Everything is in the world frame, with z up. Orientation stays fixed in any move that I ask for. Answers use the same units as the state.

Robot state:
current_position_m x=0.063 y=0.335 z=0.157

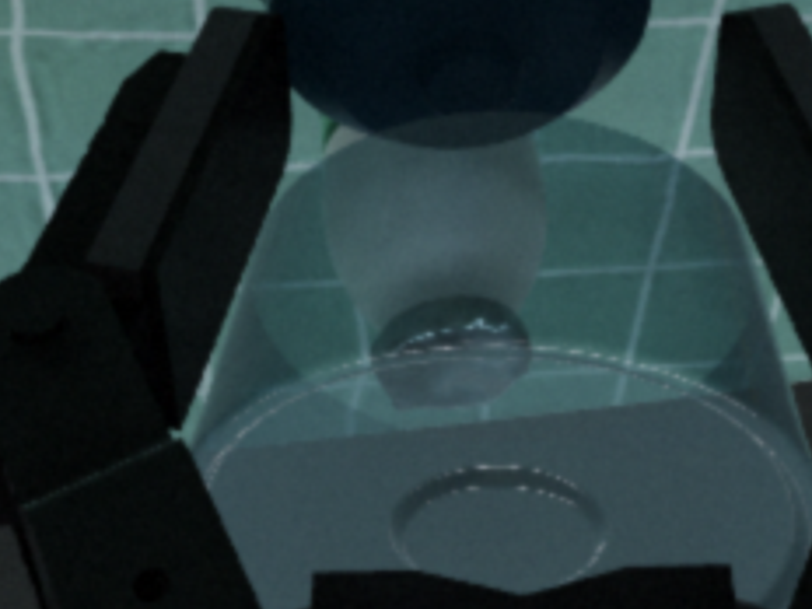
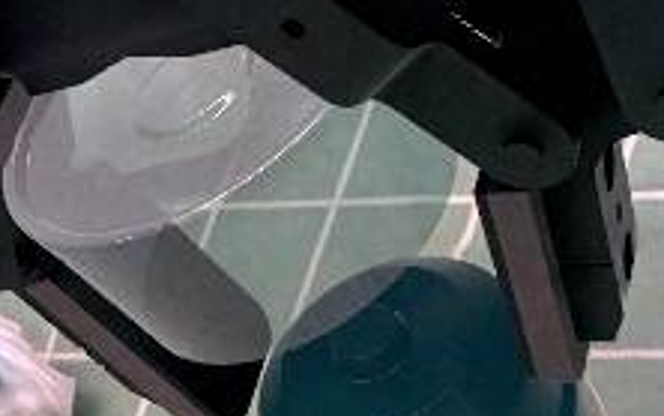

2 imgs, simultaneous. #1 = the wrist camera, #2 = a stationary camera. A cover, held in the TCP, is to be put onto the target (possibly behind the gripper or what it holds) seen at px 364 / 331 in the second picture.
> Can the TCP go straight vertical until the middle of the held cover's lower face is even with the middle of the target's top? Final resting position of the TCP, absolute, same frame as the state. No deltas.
x=0.063 y=0.335 z=0.132
